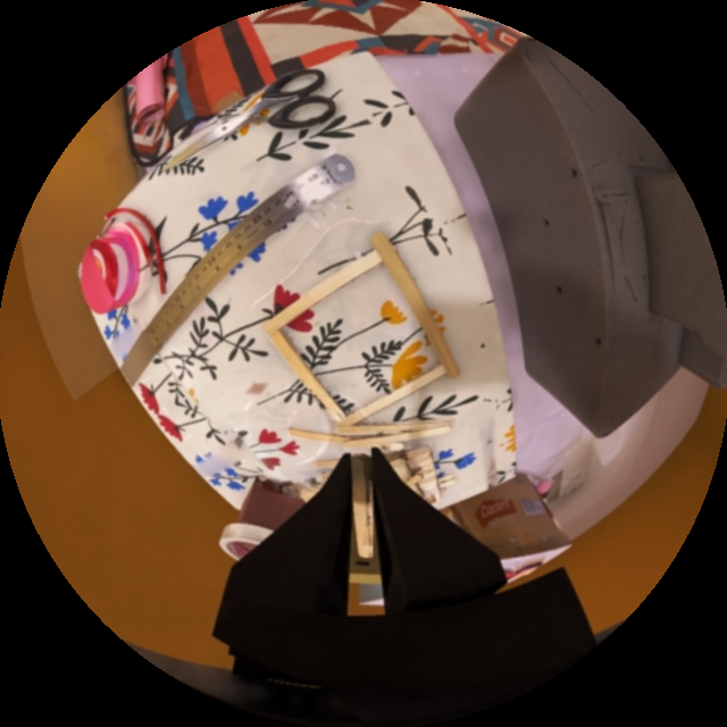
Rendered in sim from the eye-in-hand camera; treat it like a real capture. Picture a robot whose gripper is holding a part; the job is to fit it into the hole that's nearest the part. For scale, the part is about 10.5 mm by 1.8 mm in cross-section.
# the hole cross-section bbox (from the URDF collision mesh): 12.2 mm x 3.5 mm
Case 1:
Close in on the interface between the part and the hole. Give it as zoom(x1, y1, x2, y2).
zoom(320, 520, 440, 640)
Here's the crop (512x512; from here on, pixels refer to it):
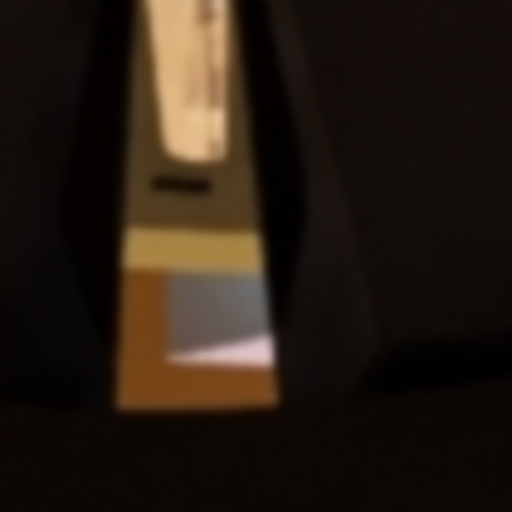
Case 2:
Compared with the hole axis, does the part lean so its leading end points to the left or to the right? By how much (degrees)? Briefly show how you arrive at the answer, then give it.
Leading end at (195, 156)
50 mm back along its center line: (189, 43)
If it were straight, that would be at (240, 33)
The difference has a component of 44.5 px to the left
At about 6.88 px/mm, that's 44.5 / 6.88 = 6.5 mm
Its tail end leans asin(6.5 / 50) = 7° that way, so its leading end points to the right
Answer: 7° right
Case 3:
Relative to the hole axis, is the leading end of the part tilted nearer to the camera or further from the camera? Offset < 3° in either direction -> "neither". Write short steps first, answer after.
Leading end at (195, 156)
50 mm back along its center line: (189, 43)
If it were straight, that would be at (240, 33)
The difference has a component of 22.3 px nearer to the camera
At about 5.64 px/mm, that's 22.3 / 5.64 = 4.0 mm
Its tail end leans asin(4.0 / 50) = 5° that way, so its leading end points further from the camera
Answer: further
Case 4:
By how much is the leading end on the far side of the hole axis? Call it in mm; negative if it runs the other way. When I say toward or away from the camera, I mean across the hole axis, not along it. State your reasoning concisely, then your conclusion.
Leading end at (195, 156), hole at (181, 185)
Gap along the axis ≈ 30.2 mm
Pushed straight in, it lands at (175, 208)
Its miss has a component of 24.2 px nearer to the camera
Scale that way ≈ 4.22 px/mm
Offset = 24.2 / 4.22 = 5.7 mm
Answer: -5.7
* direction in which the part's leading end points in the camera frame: [0.02, 0.90, 0.43]
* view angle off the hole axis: 22°
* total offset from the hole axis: 5.8 mm
